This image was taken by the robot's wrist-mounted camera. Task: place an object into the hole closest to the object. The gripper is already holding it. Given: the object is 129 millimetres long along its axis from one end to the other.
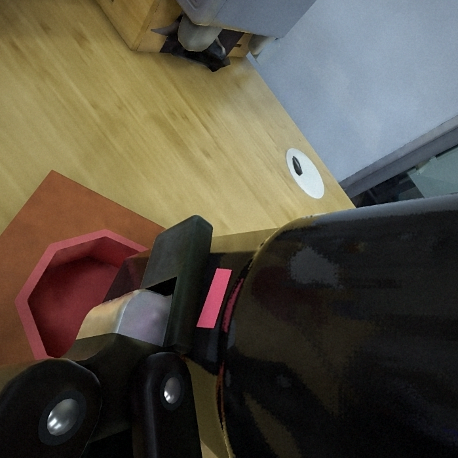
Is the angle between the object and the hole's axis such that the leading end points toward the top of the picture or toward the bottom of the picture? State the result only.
Up

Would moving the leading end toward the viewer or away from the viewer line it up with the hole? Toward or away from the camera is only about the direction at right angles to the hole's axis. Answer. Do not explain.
Toward

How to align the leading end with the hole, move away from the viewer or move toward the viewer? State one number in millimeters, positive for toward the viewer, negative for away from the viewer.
15

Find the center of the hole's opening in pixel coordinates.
(105, 296)

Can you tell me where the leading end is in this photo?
(158, 300)

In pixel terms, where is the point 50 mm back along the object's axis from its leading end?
(233, 322)

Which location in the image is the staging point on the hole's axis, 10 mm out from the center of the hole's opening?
(112, 291)

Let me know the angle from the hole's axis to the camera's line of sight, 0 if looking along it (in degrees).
20°

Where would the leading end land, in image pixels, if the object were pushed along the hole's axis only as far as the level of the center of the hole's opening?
(144, 306)

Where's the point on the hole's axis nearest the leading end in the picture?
(116, 288)
